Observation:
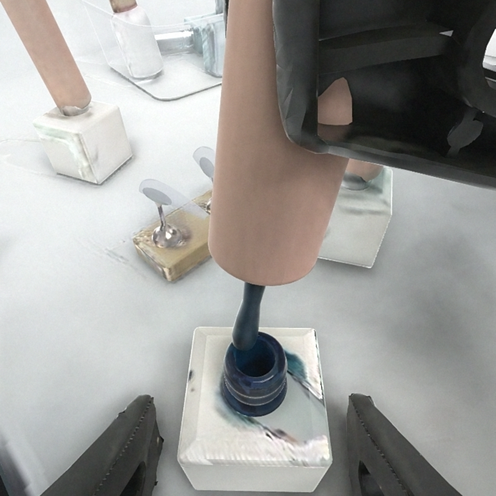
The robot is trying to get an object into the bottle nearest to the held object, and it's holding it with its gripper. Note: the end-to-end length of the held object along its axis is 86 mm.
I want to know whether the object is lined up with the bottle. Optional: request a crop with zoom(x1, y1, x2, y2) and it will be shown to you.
zoom(170, 230, 330, 390)
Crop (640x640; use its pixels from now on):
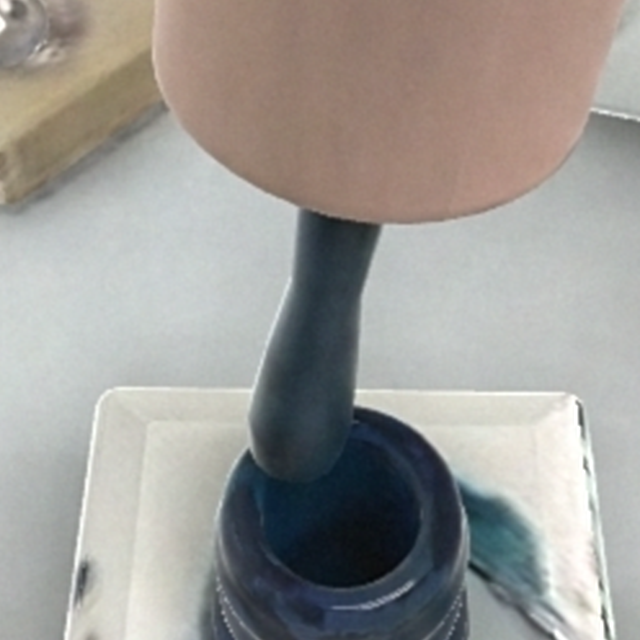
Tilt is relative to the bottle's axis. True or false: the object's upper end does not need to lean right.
true
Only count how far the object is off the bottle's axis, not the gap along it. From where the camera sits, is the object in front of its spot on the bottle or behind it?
behind
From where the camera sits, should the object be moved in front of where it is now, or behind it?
in front
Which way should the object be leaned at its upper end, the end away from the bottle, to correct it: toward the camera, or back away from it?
Toward the camera
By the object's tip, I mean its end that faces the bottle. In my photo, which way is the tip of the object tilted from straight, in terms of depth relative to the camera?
Toward the camera
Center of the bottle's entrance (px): [341, 503]
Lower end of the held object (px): [292, 454]
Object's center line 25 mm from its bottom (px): [371, 63]
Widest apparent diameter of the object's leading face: 93 px
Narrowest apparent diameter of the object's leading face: 80 px
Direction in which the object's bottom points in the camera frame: [-0.12, 0.73, 0.67]
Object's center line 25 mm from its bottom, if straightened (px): [279, 99]
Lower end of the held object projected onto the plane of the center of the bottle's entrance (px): [292, 465]
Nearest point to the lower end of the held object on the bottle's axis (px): [341, 492]
